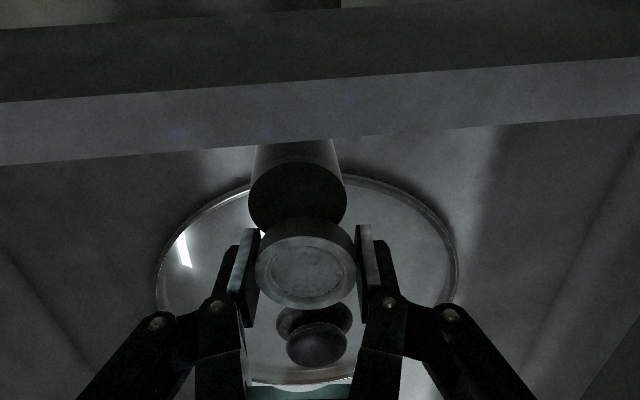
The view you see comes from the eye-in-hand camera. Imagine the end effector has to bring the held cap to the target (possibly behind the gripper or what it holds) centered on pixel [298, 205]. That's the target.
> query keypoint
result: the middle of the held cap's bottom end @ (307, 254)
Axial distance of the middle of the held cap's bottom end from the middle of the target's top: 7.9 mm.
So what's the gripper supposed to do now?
Tilt the held cap's rear end 6° to the right, pivoting on its leading end. Shift the held cap 2.0 mm to the left and 20.0 mm nearer to the camera. Then push it straight on.
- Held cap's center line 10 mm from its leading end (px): (306, 271)
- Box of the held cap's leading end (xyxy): [259, 216, 354, 286]
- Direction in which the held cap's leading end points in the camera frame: [0.01, -0.57, 0.82]
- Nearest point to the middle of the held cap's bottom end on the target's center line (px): (299, 216)
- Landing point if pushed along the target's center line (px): (306, 241)
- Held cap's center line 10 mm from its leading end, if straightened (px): (308, 271)
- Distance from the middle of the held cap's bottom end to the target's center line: 20.1 mm
